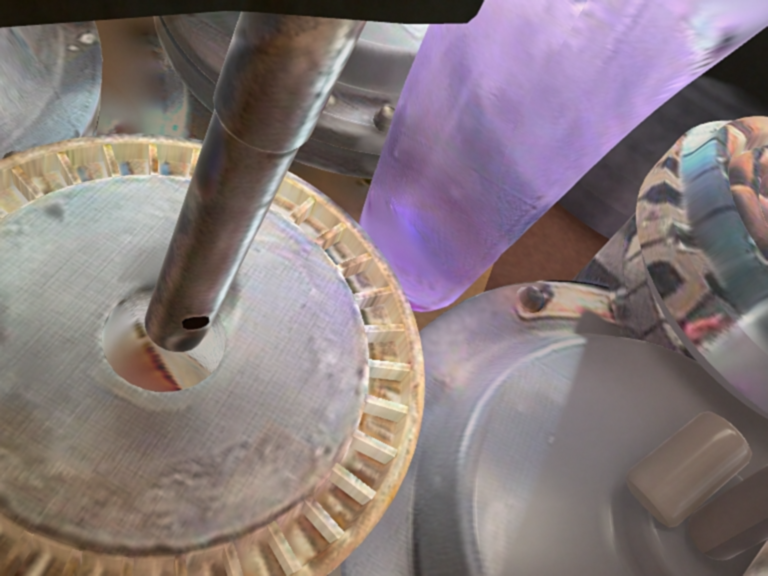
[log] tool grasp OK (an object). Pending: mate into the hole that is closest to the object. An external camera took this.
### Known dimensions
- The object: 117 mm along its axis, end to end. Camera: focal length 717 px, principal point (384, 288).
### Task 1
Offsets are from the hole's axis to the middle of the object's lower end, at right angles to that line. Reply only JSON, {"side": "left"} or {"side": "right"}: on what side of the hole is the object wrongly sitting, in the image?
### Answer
{"side": "right"}
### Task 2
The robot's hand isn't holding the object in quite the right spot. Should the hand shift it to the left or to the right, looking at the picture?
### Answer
It should shift it to the left.
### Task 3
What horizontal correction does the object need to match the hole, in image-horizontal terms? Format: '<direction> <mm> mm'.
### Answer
left 2.0 mm
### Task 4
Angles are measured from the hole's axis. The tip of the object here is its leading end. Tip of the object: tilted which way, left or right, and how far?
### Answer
7° to the left
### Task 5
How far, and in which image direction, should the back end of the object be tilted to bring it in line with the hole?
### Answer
7° to the left
